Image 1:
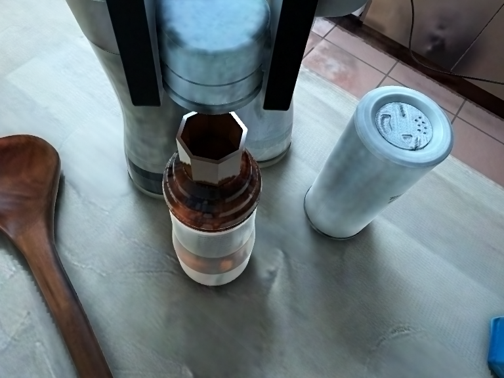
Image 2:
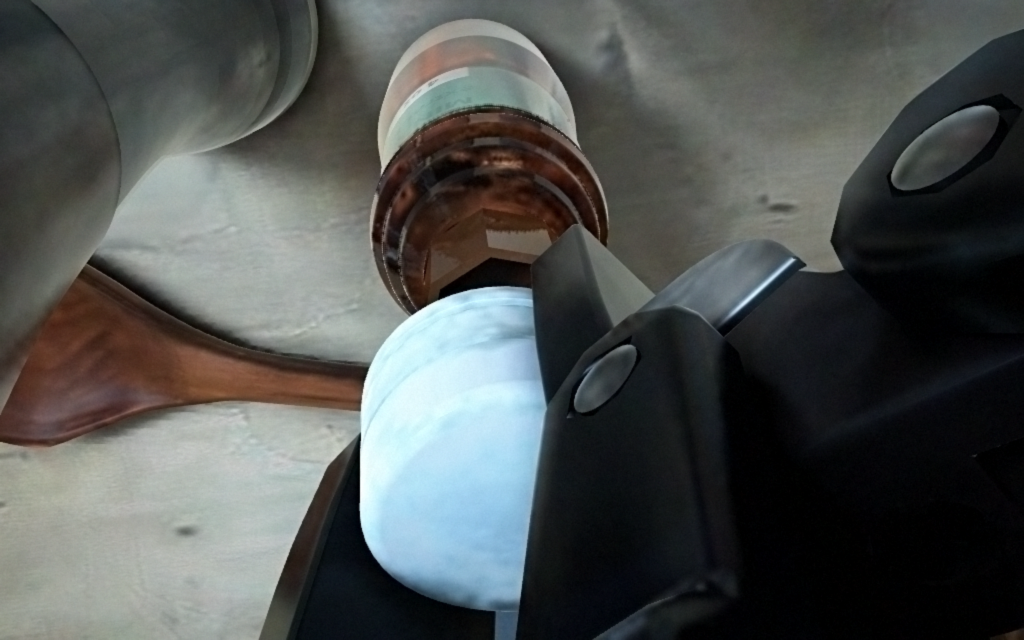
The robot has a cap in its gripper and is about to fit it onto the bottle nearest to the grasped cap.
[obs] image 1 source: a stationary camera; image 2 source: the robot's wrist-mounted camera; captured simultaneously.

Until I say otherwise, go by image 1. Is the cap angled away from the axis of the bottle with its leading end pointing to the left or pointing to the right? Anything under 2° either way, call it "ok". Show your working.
Leading end at (212, 72)
20 mm back along its center line: (213, 10)
If it were straight, that would be at (212, 8)
The difference has a component of 1.4 px to the right
At about 4.37 px/mm, that's 1.4 / 4.37 = 0.3 mm
Its tail end leans asin(0.3 / 20) = 1° that way, so its leading end points to the left
So: ok

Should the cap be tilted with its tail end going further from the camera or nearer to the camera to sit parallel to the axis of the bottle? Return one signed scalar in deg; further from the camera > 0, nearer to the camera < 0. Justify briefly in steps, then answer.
If it were straight, the cap would be seen about 45° from end-on
It's seen about 42° from end-on
Its tail end leans 45 - 42 = 3° nearer to the camera, so its leading end points further from the camera
So: 3

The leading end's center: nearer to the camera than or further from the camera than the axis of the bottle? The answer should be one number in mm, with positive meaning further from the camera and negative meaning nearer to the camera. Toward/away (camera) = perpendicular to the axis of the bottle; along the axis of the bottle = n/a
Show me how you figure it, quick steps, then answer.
Image 1: leading end at (212, 72), bottle at (212, 133)
Image 2: leading end at (496, 401), bottle at (505, 327)
Let g be the gap along the axis, d the offset away from image 1's camera, and s the offset to the right in image 1
s ≈ 0.4 mm
In image 1 it looks 17.1 mm out along the axis: 0.57 g + 0.82 d = 17.1
In image 2 it looks 8.1 mm out along the axis: 0.46 g - 0.69 d - 0.56 s = 8.1
Solving: g = 24.2 mm, d = 4.1 mm
So: 4.1
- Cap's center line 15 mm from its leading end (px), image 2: (513, 487)
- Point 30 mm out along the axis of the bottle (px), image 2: (525, 454)
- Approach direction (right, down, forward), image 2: [-0.08, -0.45, 0.89]
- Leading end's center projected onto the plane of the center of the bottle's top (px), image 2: (485, 308)
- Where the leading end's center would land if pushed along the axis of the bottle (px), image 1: (213, 123)

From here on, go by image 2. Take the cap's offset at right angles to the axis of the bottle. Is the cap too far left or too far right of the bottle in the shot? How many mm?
Left, 2.3 mm
